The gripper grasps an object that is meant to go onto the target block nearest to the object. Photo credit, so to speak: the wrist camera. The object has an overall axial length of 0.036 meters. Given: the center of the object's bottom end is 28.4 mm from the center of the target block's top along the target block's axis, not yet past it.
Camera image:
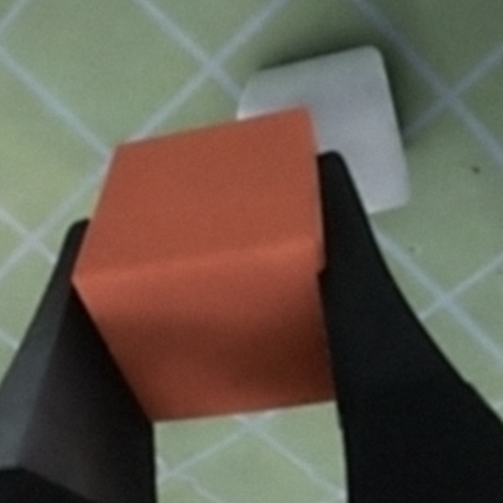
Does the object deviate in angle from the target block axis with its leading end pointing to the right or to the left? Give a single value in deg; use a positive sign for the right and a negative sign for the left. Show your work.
Leading end at (235,202)
30 mm back along its center line: (226,319)
If it were straight, that would be at (209,293)
The difference has a component of 19.5 px to the right
At about 6.63 px/mm, that's 19.5 / 6.63 = 2.9 mm
Its back end leans asin(2.9 / 30) = 6° that way, so its leading end points to the left
=> -6

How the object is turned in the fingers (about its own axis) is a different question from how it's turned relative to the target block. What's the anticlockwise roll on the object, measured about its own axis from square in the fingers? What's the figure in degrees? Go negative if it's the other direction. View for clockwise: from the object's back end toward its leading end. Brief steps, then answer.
Across its leading end, its midline runs from (145,218) to (328,184)
Square in the fingers, that would run from (149,225) to (326,176)
So it's rolled about 6° clockwise
=> -6

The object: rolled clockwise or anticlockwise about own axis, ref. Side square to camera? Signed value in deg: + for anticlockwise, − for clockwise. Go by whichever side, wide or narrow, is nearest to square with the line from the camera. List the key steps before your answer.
Across its leading end, its midline runs from (145,218) to (328,184)
Square to the camera, that would run from (140,194) to (329,208)
So it's rolled about 18° anticlockwise
=> 18

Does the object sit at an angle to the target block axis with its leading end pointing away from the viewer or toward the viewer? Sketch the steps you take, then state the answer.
If it were straight, the object would be seen about 28° from end-on
It's seen about 37° from end-on
Its back end leans 37 - 28 = 9° away from the viewer, so its leading end points toward the viewer
=> toward

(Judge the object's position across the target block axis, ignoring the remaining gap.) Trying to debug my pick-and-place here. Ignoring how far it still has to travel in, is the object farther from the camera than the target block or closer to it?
Closer

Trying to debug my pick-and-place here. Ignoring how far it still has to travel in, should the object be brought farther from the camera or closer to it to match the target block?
Farther

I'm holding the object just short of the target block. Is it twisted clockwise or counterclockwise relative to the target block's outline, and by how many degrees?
Clockwise, 2 degrees.

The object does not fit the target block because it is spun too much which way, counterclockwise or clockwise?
clockwise
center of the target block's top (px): (325,160)
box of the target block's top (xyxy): [235, 77, 410, 234]
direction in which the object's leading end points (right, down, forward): [0.05, -0.50, 0.86]
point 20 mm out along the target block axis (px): (323,201)
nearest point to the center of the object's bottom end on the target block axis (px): (323,221)
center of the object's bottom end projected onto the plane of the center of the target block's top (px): (251,143)
